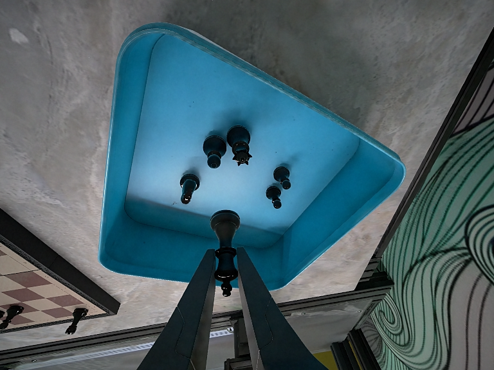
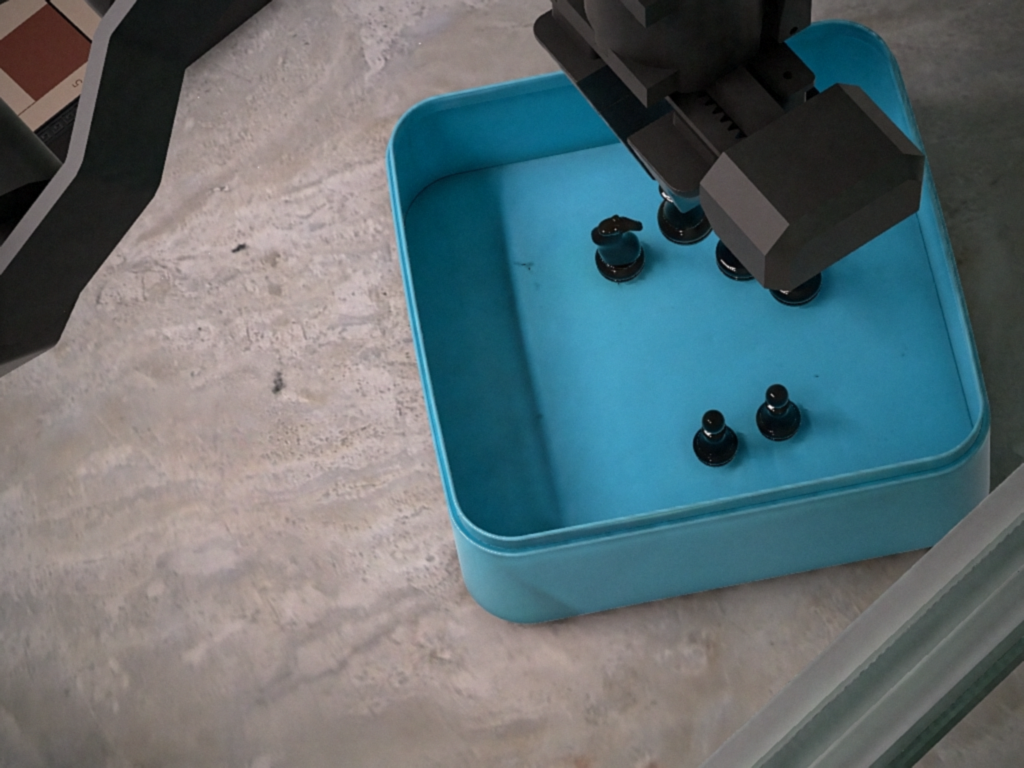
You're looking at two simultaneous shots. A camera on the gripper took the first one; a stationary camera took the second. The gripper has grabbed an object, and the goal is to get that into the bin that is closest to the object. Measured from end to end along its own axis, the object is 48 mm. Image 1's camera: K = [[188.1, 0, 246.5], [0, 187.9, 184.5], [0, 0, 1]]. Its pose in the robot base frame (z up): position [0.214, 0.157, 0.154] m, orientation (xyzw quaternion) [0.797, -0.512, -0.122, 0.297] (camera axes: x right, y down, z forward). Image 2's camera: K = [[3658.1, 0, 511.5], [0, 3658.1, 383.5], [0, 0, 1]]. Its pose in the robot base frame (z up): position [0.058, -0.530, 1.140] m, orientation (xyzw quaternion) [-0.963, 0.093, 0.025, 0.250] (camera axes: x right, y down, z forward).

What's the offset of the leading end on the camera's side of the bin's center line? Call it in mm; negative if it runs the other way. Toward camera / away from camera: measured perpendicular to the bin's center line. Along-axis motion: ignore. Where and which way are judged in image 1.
13.3
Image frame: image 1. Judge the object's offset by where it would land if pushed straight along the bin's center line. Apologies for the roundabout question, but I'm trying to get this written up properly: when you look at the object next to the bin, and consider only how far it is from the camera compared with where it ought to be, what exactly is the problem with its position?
It's too close to the camera
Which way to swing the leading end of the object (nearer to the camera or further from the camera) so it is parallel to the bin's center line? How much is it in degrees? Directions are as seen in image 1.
further, 5.0°
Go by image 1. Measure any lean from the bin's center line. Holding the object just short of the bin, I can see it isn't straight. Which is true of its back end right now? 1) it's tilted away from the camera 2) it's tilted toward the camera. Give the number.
1
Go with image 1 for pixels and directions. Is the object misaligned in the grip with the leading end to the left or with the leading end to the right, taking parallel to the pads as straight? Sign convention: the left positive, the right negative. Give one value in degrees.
0.1
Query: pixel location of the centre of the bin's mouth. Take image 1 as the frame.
(242, 226)
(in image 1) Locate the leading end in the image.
(225, 218)
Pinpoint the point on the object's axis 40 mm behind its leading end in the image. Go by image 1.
(226, 279)
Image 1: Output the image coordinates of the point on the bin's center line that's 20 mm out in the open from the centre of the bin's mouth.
(244, 249)
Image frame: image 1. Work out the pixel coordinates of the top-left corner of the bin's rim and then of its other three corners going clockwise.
(124, 1), (419, 170), (277, 293), (97, 271)
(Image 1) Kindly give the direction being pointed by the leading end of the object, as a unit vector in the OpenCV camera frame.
[-0.10, -0.67, 0.74]
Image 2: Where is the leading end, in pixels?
(687, 221)
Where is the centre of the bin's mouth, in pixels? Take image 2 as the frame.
(678, 270)
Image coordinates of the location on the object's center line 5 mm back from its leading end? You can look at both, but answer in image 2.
(685, 214)
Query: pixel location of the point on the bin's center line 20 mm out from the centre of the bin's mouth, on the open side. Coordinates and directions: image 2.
(675, 240)
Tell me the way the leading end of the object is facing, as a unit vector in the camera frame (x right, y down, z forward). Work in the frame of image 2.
[0.17, 0.43, 0.88]
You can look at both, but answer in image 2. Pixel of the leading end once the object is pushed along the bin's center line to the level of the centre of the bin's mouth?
(688, 226)
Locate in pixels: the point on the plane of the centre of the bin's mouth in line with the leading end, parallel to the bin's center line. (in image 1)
(225, 215)
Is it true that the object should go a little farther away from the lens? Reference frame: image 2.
No
